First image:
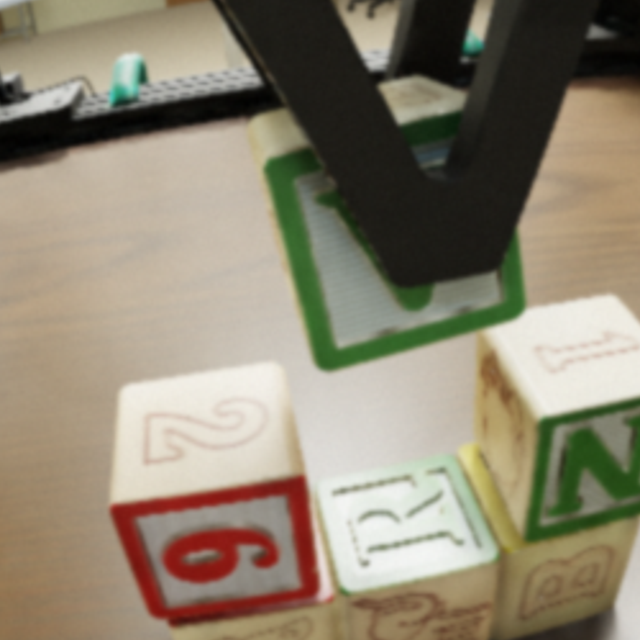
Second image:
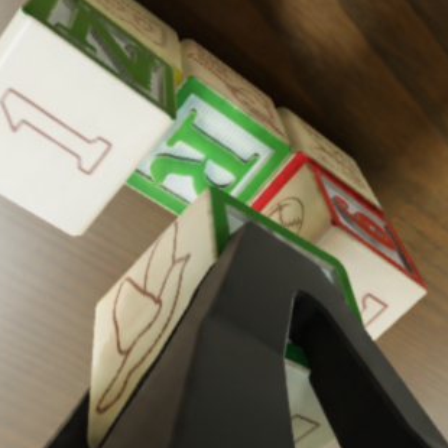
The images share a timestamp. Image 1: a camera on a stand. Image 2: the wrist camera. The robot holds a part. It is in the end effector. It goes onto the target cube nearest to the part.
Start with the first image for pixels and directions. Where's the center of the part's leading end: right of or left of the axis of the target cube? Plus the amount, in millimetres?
0 mm
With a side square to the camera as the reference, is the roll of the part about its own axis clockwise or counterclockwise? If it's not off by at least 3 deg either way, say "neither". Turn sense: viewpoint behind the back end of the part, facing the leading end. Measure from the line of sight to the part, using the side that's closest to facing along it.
counterclockwise
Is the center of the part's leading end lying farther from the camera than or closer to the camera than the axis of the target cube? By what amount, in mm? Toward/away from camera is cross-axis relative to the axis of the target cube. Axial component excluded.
0 mm
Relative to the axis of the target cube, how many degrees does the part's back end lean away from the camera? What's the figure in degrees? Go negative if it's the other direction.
6
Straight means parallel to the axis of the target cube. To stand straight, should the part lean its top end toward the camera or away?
toward
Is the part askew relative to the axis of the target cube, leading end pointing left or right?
right
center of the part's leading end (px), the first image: (398, 303)
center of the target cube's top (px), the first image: (402, 516)
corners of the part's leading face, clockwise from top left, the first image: (291, 291), (458, 246), (528, 318), (318, 378)
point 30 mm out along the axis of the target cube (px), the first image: (399, 390)
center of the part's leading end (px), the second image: (221, 279)
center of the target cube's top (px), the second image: (204, 162)
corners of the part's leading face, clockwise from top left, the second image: (207, 179), (344, 261), (232, 357), (96, 297)
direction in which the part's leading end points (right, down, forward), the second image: [-0.14, -0.66, 0.74]
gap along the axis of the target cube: 47 mm
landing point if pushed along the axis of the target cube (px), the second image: (204, 161)
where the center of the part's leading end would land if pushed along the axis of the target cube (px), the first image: (404, 518)
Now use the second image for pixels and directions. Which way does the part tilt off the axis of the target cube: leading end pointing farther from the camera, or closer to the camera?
closer
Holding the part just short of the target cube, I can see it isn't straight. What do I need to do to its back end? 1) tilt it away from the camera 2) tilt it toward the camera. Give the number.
2
